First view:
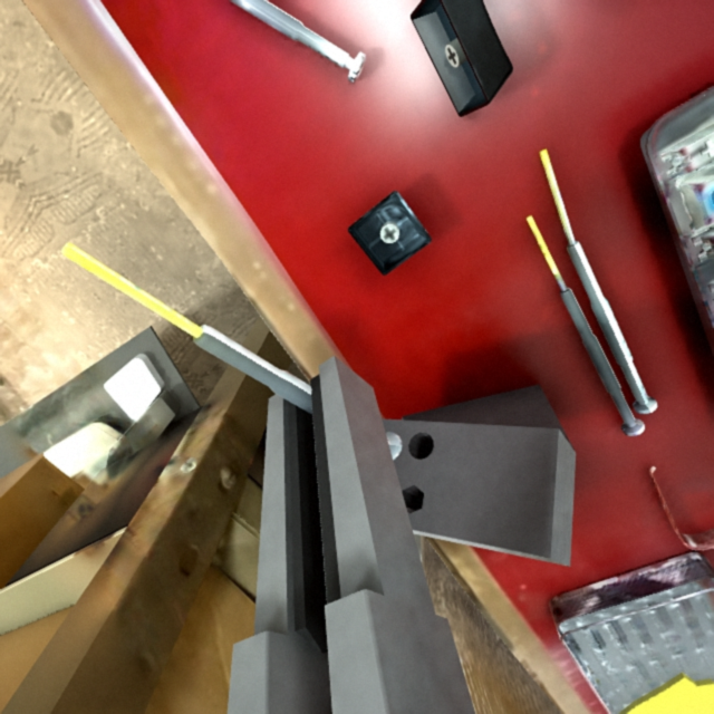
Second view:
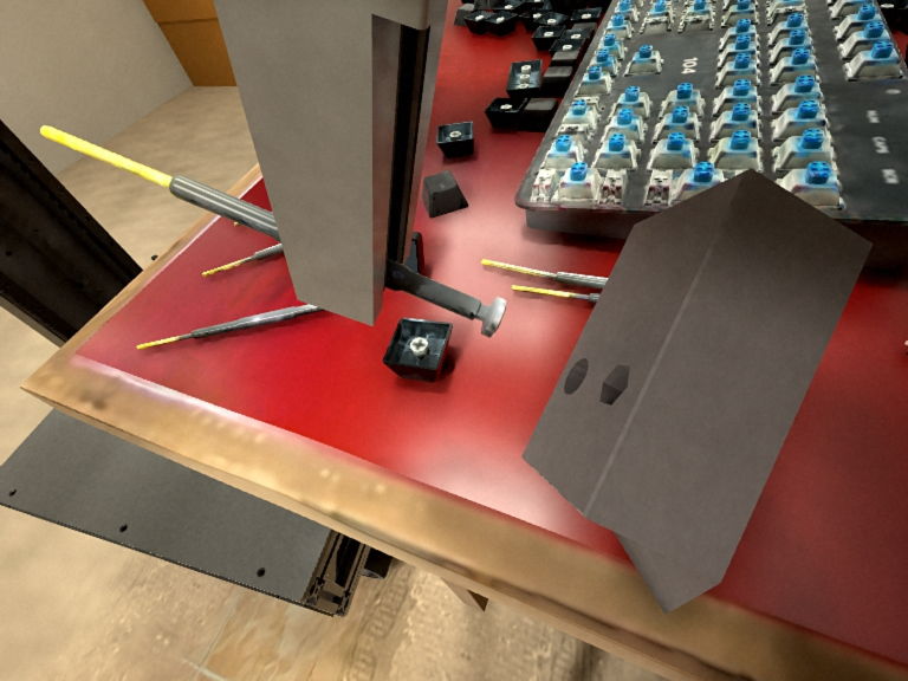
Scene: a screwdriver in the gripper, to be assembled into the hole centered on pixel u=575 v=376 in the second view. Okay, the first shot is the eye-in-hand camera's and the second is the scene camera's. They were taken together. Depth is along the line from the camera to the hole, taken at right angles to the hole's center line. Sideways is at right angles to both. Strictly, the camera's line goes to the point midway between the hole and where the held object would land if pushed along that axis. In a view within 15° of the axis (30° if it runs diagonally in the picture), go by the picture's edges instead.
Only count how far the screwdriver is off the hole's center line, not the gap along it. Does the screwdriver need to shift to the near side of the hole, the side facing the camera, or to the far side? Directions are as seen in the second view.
far
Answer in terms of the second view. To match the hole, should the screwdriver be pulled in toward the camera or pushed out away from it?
Pushed out
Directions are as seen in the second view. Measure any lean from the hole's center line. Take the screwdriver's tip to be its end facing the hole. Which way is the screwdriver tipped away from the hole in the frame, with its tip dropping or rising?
rising
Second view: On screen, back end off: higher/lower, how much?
Lower, 5°
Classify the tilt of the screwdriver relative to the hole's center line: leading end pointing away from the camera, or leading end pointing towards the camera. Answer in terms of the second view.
towards
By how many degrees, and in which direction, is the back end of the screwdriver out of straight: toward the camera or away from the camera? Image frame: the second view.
2°, away from the camera
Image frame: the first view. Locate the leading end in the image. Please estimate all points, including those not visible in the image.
(390, 447)
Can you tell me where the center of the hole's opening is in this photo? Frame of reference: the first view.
(420, 445)
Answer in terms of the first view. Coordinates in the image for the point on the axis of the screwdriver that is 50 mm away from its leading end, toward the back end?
(237, 354)
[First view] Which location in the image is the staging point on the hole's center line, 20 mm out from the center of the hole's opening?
(386, 424)
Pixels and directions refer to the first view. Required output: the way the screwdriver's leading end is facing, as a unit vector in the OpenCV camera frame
[0.58, 0.45, 0.67]
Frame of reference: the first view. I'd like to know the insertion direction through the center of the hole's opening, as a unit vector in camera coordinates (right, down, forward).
[0.53, 0.41, 0.74]
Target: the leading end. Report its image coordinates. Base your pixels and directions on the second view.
(499, 319)
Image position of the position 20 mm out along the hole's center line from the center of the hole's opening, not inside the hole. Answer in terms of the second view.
(484, 328)
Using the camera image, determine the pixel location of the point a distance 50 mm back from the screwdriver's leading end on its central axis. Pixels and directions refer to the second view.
(223, 204)
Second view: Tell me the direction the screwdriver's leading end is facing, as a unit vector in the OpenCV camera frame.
[0.92, 0.38, 0.07]
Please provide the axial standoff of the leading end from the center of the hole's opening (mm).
19 mm
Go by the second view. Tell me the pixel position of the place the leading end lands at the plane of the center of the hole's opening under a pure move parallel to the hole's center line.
(593, 369)
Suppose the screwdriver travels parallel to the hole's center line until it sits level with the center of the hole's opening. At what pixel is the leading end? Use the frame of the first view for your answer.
(423, 466)
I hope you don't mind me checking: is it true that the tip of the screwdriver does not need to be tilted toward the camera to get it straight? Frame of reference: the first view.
Yes
